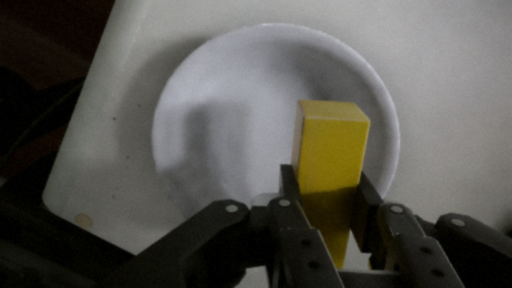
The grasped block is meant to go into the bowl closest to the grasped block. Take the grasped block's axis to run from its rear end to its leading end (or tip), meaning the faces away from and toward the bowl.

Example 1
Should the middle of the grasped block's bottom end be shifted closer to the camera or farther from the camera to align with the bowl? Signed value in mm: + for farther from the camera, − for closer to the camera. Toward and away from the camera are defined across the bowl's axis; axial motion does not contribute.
-6.5
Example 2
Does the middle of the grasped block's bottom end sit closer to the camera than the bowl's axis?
No
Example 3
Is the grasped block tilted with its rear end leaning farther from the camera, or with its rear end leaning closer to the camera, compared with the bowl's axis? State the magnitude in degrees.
Farther, 2°
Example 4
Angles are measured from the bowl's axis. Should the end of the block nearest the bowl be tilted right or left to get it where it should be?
right
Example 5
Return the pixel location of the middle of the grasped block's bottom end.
[315, 179]
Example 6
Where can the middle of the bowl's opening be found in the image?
[272, 153]
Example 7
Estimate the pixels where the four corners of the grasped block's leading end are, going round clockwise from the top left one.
[296, 98], [354, 102], [330, 246], [282, 244]
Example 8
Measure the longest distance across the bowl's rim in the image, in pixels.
232 px
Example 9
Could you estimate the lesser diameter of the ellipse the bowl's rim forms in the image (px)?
215 px
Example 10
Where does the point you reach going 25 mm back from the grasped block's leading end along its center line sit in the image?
[324, 205]
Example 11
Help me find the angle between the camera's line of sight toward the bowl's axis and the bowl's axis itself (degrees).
22°
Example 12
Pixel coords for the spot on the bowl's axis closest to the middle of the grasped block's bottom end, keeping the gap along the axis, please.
[270, 168]
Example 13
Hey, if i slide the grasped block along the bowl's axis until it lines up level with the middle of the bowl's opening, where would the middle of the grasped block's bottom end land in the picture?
[312, 163]
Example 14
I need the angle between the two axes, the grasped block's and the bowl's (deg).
5°
